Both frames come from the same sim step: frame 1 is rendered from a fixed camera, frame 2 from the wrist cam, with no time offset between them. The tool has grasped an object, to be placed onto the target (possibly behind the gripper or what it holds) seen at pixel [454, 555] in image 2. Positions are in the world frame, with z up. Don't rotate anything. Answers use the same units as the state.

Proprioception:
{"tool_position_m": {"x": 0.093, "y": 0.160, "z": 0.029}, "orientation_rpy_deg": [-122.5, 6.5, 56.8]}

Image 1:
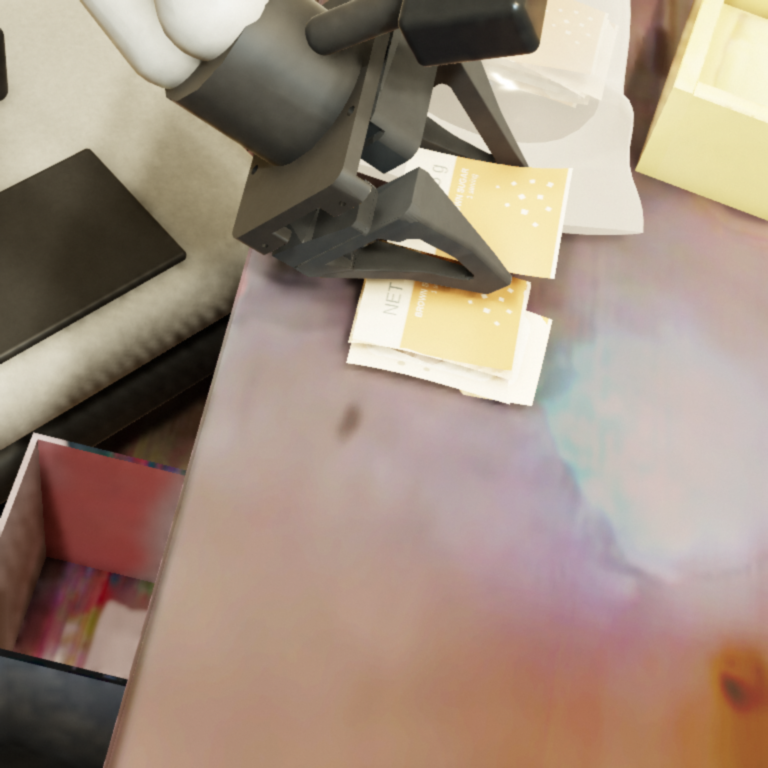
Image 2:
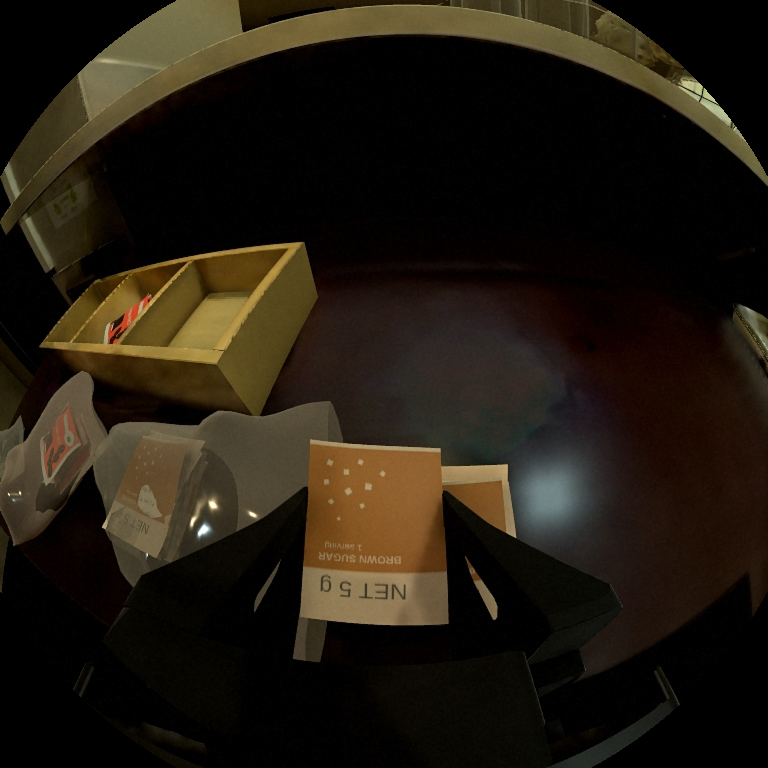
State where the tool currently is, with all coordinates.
{"x": 0.093, "y": 0.160, "z": 0.029}
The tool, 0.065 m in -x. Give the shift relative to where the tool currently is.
{"x": -0.065, "y": 0.000, "z": 0.000}
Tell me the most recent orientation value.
[-122.5, 6.5, 56.8]
